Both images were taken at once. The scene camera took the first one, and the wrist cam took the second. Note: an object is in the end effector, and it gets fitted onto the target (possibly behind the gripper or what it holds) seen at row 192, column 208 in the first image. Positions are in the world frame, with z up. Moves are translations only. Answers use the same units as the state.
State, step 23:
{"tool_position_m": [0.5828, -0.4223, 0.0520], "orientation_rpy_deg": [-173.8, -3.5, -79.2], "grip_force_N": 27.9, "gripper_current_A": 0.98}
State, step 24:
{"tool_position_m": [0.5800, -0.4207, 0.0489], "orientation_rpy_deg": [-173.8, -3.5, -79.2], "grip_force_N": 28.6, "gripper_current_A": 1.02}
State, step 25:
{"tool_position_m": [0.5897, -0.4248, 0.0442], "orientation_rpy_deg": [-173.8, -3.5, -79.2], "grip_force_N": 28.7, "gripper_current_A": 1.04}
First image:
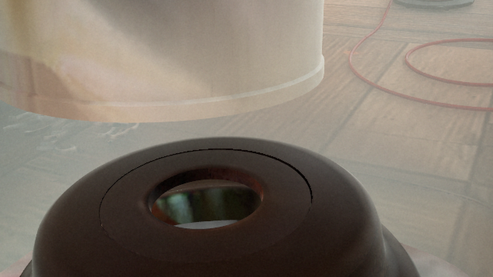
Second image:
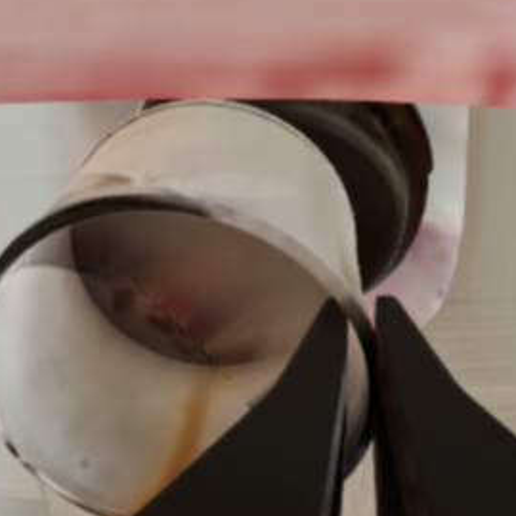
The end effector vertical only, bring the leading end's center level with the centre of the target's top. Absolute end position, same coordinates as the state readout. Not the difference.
[0.5897, -0.4248, 0.0235]
